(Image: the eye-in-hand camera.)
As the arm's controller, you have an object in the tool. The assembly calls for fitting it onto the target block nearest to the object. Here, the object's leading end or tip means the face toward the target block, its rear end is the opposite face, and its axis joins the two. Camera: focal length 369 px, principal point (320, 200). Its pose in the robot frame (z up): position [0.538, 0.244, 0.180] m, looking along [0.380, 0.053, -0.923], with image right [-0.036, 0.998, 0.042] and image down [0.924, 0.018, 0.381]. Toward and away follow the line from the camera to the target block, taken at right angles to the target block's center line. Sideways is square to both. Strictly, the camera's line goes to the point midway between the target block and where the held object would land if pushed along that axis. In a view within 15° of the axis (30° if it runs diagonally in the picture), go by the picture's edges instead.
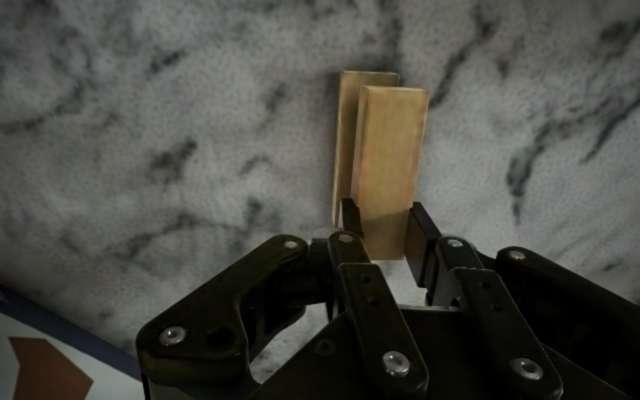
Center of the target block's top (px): (364, 157)
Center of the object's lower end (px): (379, 172)
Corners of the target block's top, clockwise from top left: (342, 71), (400, 73), (383, 229), (333, 228)
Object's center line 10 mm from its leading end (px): (385, 179)
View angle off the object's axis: 23°
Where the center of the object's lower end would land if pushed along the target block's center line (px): (375, 166)
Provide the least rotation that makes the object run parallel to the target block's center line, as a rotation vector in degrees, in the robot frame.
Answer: [4, 1, 0]
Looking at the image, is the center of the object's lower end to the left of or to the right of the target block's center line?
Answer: Right
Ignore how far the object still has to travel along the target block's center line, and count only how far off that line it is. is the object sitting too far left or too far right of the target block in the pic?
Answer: too far right
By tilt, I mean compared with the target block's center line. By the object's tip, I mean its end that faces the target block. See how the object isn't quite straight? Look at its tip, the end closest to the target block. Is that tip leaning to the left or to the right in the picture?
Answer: Left
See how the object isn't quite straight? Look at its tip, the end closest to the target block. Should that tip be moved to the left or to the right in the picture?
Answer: Right
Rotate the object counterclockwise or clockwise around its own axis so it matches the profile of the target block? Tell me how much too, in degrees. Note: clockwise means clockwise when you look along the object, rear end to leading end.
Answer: Counterclockwise, 1°
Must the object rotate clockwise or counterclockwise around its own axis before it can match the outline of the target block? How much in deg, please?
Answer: Counterclockwise, 1°
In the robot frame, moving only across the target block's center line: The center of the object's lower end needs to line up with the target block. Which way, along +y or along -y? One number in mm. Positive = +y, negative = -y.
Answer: -5.7
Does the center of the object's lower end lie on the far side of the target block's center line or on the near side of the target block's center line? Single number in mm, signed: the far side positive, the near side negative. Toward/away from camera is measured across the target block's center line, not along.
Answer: +6.9
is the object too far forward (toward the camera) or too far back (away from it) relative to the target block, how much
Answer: too far back, 6.9 mm
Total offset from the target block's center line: 7.2 mm
